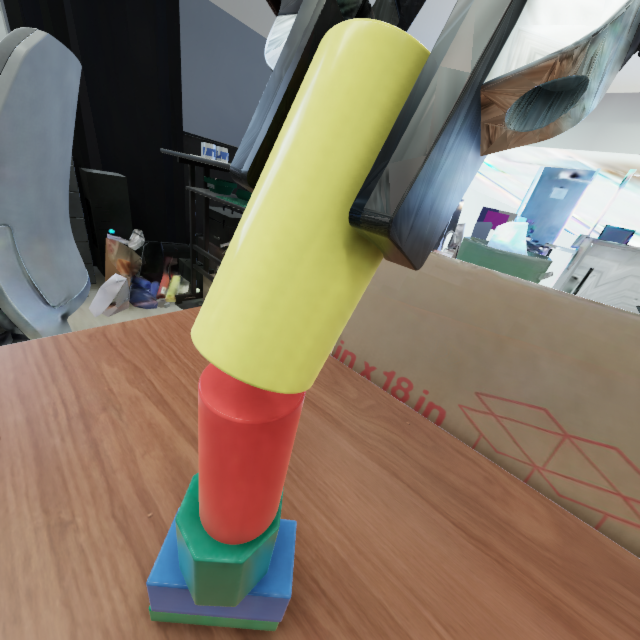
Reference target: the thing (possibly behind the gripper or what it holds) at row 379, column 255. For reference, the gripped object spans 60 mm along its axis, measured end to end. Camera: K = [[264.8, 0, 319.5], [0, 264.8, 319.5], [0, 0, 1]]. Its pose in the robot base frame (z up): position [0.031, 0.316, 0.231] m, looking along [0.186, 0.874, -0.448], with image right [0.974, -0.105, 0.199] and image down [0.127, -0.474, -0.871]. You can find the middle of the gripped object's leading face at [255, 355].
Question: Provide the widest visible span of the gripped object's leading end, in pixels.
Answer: 133 px
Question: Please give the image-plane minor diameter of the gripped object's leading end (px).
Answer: 51 px
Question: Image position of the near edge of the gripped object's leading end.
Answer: [257, 389]
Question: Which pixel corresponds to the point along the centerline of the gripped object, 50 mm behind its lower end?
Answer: [362, 148]
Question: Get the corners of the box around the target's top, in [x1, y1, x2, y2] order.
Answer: [198, 348, 306, 421]
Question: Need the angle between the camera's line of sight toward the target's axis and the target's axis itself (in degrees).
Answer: 49 degrees
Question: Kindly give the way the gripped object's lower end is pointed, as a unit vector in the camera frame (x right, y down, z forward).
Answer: [-0.48, 0.87, 0.15]
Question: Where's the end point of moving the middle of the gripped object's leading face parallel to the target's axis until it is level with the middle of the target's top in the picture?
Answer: [250, 400]
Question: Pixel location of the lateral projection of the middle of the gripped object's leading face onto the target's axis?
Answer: [260, 336]
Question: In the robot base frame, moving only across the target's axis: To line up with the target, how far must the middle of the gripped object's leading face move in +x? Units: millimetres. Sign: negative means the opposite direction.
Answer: 0
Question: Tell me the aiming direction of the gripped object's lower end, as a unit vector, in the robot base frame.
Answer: [-0.33, -0.23, -0.92]
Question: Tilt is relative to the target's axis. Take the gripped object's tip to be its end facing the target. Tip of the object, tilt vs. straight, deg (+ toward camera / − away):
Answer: 13°
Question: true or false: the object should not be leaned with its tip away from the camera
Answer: false
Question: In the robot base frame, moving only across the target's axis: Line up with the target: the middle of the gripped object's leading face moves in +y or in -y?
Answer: +y
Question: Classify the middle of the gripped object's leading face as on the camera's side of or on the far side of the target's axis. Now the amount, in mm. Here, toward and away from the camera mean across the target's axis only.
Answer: camera's side, 8 mm
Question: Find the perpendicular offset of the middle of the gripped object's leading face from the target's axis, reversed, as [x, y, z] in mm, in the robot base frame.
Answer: [0.3, 8.3, 0.0]
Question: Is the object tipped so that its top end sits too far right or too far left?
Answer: right
